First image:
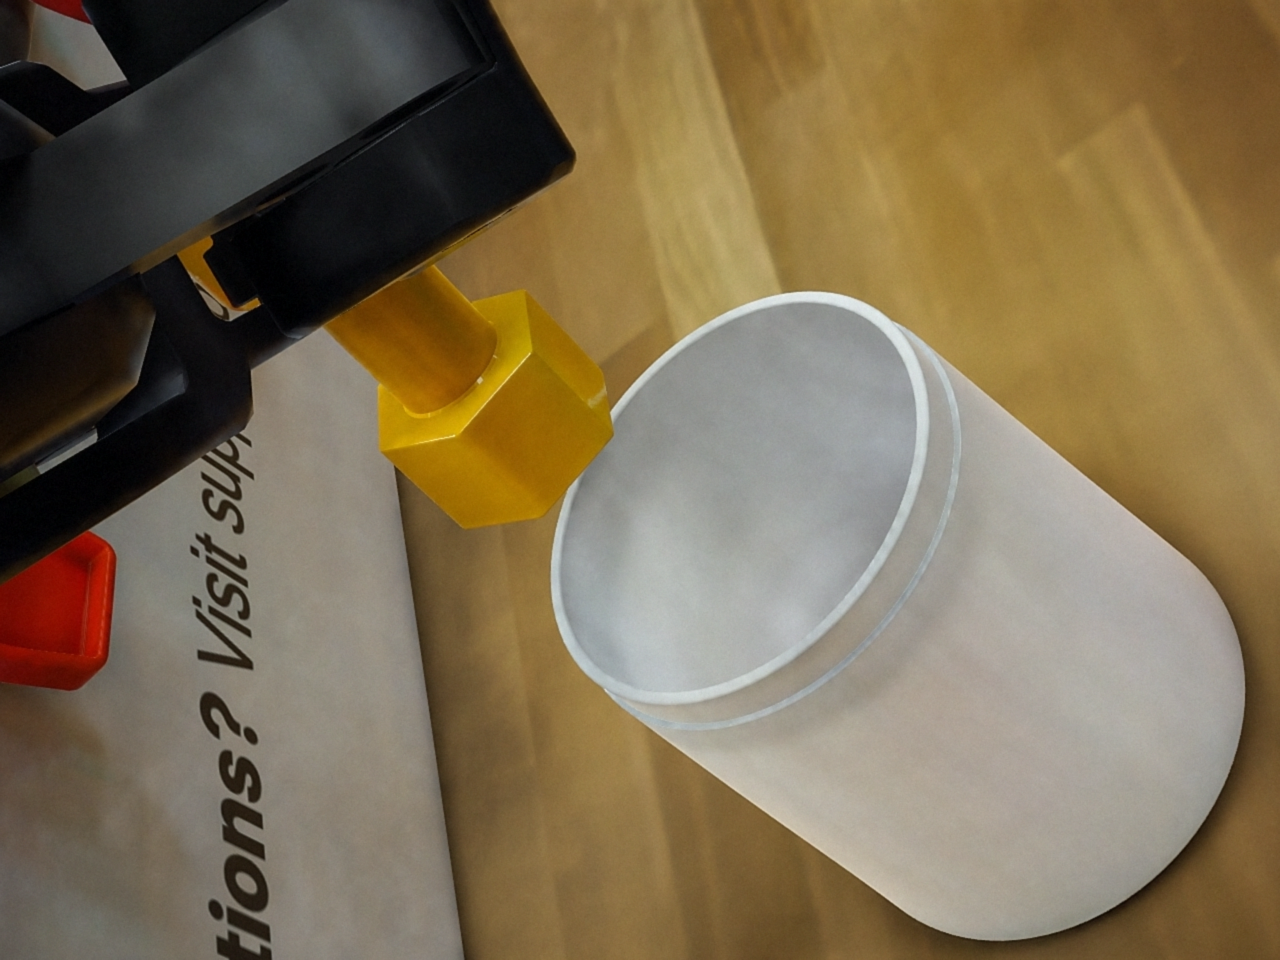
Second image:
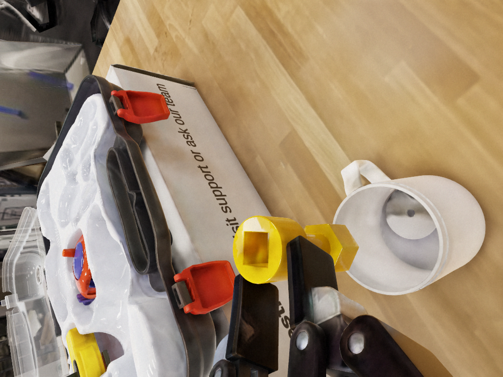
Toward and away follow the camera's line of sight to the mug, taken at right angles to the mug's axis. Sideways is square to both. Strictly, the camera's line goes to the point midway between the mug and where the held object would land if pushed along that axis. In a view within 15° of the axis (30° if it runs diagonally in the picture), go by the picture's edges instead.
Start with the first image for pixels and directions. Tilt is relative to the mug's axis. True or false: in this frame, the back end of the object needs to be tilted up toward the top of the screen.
False
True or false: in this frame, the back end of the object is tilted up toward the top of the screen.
True
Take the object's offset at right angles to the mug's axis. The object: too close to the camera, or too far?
Too far
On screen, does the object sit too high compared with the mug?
No
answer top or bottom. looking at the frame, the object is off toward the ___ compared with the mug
bottom
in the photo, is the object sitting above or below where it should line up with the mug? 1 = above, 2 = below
2
